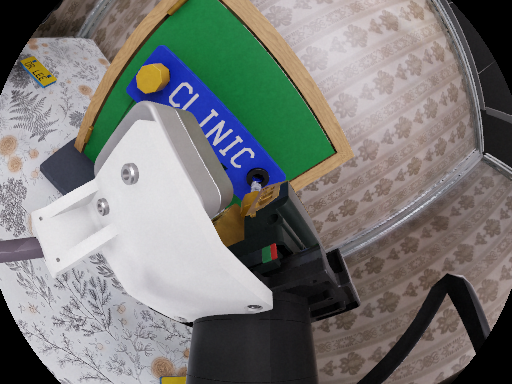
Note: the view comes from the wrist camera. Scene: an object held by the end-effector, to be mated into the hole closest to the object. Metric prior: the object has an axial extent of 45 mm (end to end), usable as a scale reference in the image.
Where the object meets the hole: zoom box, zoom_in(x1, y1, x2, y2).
zoom_in(210, 120, 310, 220)
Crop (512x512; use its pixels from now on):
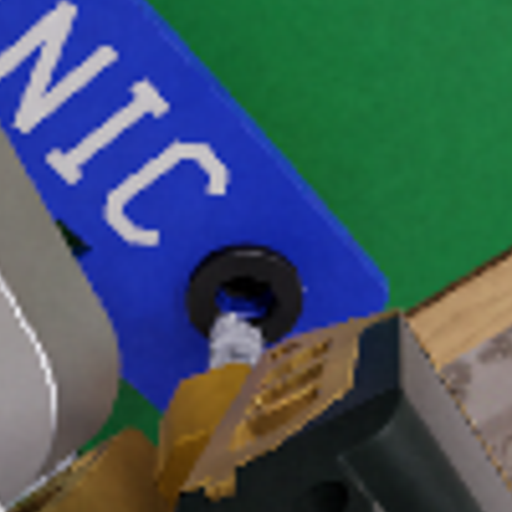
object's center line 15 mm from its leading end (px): (235, 377)
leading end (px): (235, 332)
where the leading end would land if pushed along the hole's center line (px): (234, 304)
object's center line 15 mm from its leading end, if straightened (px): (236, 381)
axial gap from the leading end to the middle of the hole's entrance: 9.8 mm
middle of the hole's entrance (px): (244, 303)
